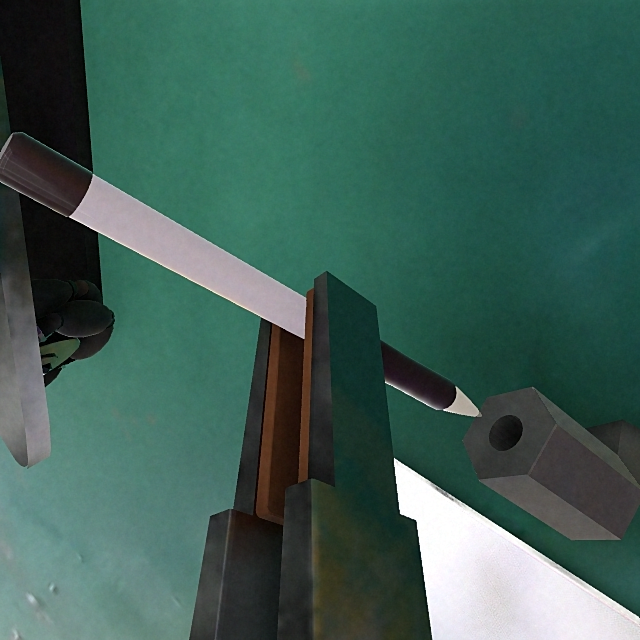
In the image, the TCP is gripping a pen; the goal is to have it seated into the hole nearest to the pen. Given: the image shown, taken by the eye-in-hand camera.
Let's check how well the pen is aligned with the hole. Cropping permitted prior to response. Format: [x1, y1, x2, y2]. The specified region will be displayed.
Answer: [400, 340, 560, 500]
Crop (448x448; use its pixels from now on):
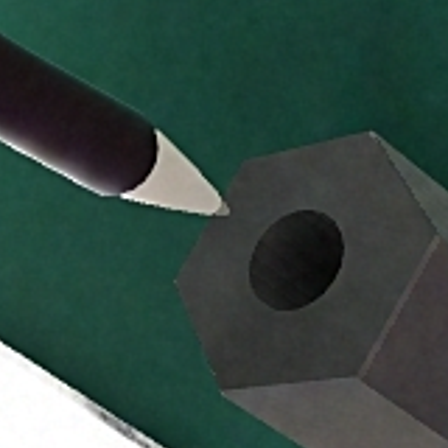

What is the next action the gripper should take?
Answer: Swing the pen's back end 4° up in the image and 13° away from the camera, pivoting on its leading end. Then guide it straight in.
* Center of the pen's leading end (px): (226, 211)
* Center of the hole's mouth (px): (295, 259)
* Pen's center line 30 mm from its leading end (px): (64, 122)
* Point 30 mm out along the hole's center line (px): (119, 132)
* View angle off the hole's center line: 44°
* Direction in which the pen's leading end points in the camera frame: [0.70, 0.39, 0.60]
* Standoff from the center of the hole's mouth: 0.0123 m
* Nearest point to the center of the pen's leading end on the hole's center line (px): (226, 210)
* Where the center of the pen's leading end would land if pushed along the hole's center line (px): (295, 261)
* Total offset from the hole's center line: 0.0002 m
